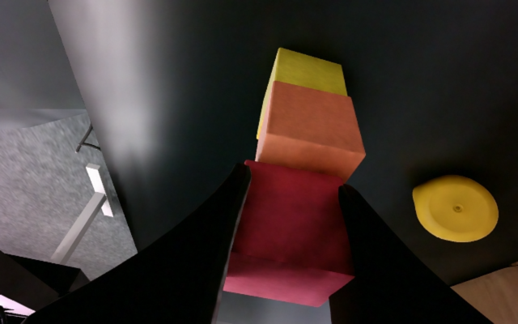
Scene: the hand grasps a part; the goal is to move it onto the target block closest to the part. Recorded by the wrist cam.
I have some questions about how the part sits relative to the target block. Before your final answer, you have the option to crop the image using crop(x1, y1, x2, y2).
crop(180, 104, 400, 324)
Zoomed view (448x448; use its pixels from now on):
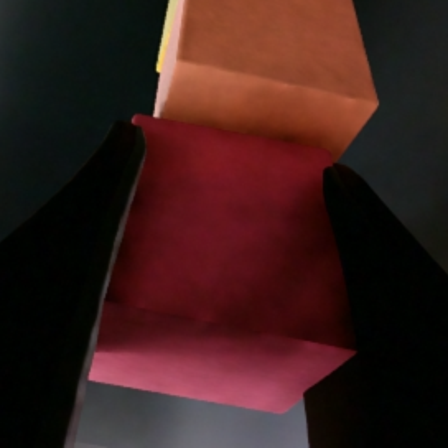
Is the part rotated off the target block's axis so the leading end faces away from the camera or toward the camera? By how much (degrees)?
1° away
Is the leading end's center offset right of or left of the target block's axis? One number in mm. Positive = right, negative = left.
-6
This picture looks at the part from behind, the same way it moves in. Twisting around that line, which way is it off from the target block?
Counterclockwise.
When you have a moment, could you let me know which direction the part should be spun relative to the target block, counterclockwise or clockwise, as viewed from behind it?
Clockwise
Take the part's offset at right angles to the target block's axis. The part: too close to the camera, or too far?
Too far
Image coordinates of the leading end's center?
(214, 185)
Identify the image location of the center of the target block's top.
(247, 148)
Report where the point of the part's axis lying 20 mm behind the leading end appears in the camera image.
(207, 277)
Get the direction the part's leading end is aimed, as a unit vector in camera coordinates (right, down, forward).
[0.13, -0.71, 0.69]
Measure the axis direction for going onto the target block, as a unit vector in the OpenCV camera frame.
[0.11, -0.73, 0.67]
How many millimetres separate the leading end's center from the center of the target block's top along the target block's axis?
1 mm
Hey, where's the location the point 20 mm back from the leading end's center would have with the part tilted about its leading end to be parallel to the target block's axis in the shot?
(209, 279)
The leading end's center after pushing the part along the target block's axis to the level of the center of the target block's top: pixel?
(214, 180)
